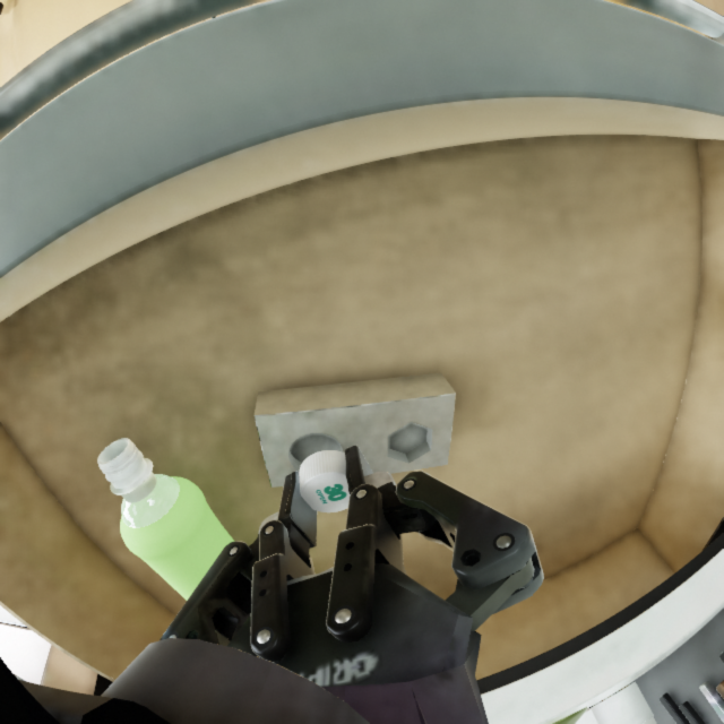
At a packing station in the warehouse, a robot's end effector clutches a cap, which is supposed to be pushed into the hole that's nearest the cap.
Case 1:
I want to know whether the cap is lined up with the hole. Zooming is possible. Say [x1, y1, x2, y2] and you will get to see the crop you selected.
[270, 380, 390, 500]
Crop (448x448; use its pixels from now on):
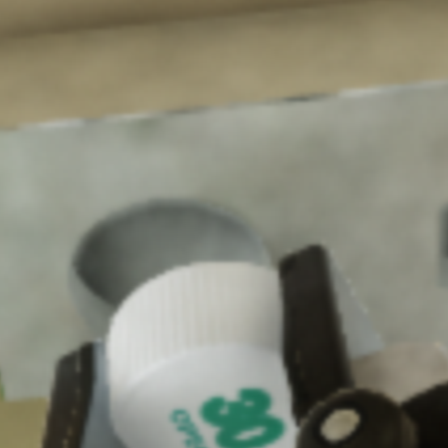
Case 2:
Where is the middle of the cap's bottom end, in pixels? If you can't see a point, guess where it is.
(217, 342)
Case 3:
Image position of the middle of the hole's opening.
(170, 280)
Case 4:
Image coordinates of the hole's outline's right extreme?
(271, 271)
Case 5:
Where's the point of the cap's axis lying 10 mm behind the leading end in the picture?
(223, 394)
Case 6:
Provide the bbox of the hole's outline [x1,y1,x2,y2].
[67, 198, 271, 355]
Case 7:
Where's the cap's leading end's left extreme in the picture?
(108, 351)
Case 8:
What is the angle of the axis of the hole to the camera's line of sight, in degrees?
39
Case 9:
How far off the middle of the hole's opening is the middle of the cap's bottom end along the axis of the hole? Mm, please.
22.3 mm
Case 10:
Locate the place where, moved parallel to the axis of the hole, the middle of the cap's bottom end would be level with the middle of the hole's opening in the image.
(205, 244)
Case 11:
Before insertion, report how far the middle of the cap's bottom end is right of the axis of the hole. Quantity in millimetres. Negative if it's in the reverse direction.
5.9
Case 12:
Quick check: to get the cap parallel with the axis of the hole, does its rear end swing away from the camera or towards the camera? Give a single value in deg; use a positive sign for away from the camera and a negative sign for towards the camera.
-2
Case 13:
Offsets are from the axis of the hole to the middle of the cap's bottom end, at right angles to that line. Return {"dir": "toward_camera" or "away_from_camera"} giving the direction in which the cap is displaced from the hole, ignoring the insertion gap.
{"dir": "toward_camera"}
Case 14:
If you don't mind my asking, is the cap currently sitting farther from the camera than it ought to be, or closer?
closer
